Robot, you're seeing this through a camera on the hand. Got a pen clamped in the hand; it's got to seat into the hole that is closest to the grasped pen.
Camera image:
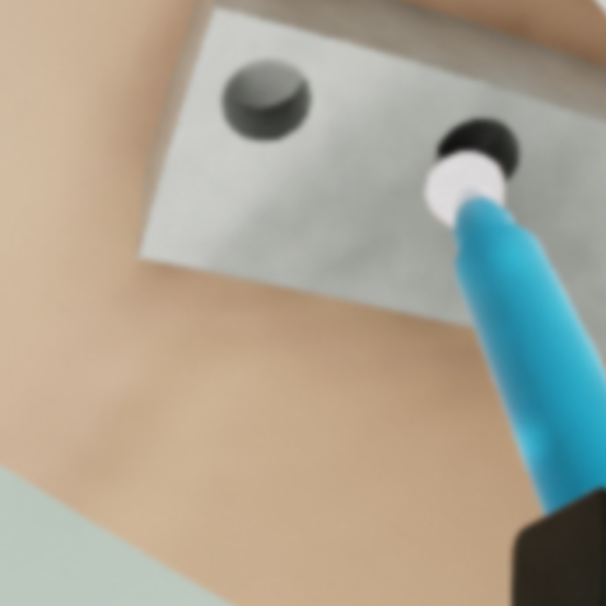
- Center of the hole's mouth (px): (478,157)
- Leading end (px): (463,184)
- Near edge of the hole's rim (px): (463,122)
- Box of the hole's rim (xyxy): [435, 118, 519, 194]
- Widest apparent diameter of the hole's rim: 86 px
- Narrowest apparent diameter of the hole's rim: 73 px
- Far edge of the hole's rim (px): (492,191)
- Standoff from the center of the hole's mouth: 12.9 mm
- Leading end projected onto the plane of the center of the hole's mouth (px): (451,155)
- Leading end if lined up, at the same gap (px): (491,186)
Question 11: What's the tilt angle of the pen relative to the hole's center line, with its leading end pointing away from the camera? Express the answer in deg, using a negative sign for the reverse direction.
5
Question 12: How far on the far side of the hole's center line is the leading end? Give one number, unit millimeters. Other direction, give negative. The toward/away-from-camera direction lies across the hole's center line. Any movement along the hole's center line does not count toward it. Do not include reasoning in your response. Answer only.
-2.7
